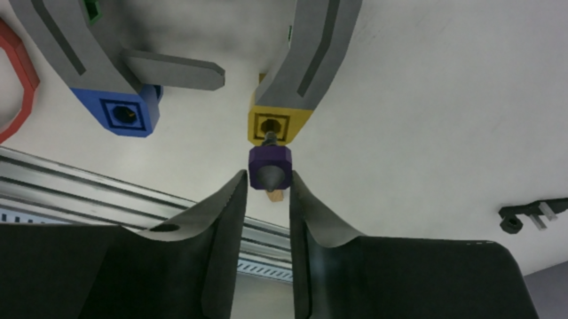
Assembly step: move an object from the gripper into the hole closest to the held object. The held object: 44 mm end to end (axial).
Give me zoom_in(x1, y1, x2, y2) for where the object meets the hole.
zoom_in(220, 80, 320, 180)
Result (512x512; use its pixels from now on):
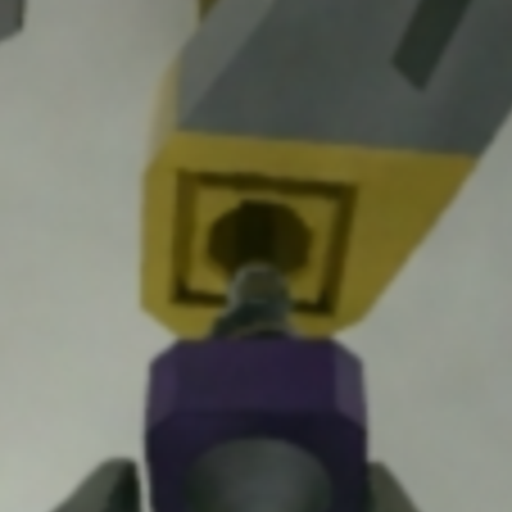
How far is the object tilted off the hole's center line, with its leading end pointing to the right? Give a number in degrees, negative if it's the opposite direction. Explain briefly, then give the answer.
Leading end at (257, 277)
30 mm back along its center line: (257, 461)
If it were straight, that would be at (259, 475)
The difference has a component of 1.5 px to the left
At about 10.1 px/mm, that's 1.5 / 10.1 = 0.1 mm
Its back end leans asin(0.1 / 30) = 0° that way
Answer: 0
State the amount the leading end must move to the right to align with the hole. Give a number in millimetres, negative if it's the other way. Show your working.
Leading end at (257, 277), hole at (259, 247)
Gap along the axis ≈ 5.1 mm
Pushed straight in, it lands at (257, 249)
Its miss has a component of 2.6 px to the left
Scale that way ≈ 8.6 px/mm
Offset = 2.6 / 8.6 = 0.3 mm
Answer: 0.3
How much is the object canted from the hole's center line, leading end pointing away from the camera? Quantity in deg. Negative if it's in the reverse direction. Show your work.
If it were straight, the object would be seen about 41° from end-on
It's seen about 37° from end-on
Its back end leans 41 - 37 = 4° nearer to the camera, so its leading end points further from the camera
Answer: 4
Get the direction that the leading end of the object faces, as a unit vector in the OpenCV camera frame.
[-0.03, -0.67, 0.74]
